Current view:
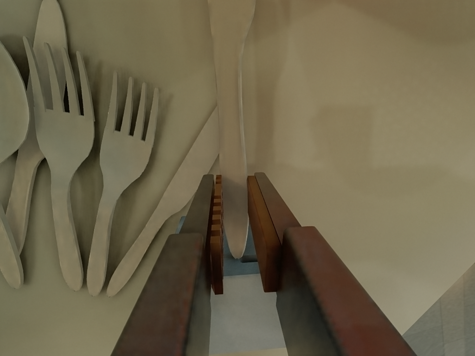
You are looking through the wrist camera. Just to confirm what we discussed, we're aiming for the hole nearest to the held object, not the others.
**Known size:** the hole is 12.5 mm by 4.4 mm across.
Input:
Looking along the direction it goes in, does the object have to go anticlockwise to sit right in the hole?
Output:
Yes
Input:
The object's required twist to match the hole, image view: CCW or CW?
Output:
CCW
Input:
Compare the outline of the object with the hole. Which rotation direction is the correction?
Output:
Counterclockwise
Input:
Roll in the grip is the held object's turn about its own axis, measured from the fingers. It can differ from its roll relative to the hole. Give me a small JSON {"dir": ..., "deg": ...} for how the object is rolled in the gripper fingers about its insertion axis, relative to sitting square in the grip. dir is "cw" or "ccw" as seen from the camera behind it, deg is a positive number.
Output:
{"dir": "cw", "deg": 19}
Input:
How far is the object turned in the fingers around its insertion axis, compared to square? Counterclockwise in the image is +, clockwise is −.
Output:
-19°
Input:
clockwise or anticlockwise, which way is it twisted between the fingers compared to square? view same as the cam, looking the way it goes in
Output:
clockwise
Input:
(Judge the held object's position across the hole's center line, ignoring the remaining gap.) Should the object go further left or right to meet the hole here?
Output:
right
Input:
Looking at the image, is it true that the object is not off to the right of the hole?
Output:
Yes
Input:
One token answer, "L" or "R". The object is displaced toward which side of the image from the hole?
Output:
L
